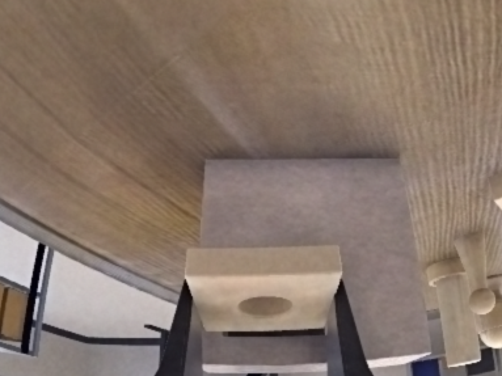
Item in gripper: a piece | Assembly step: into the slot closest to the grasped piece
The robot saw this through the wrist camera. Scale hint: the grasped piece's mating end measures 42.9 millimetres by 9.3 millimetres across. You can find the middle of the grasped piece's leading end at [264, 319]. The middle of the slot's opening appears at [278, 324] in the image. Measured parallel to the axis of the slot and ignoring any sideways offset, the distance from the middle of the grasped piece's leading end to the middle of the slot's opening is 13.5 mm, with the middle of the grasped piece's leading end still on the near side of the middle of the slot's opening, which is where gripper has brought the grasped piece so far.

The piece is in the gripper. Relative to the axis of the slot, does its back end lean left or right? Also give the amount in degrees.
0°
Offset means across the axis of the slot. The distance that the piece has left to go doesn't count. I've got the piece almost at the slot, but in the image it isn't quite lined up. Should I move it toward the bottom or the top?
top
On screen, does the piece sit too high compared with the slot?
No
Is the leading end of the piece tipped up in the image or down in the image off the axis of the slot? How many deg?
9° down
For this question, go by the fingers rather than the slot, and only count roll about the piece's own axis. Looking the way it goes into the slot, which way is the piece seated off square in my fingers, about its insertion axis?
Counterclockwise
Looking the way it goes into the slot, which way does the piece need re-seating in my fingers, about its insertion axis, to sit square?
Clockwise
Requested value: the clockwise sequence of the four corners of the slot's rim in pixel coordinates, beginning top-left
[222, 312], [332, 310], [334, 334], [222, 336]
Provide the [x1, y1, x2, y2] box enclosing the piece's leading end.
[204, 305, 324, 332]
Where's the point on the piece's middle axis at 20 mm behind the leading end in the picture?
[264, 298]
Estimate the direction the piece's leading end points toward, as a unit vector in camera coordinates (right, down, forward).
[-0.04, 0.71, 0.71]
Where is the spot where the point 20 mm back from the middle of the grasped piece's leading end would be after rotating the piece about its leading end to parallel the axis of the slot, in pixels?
[264, 307]
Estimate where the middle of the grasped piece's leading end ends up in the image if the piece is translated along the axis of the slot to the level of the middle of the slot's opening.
[264, 326]
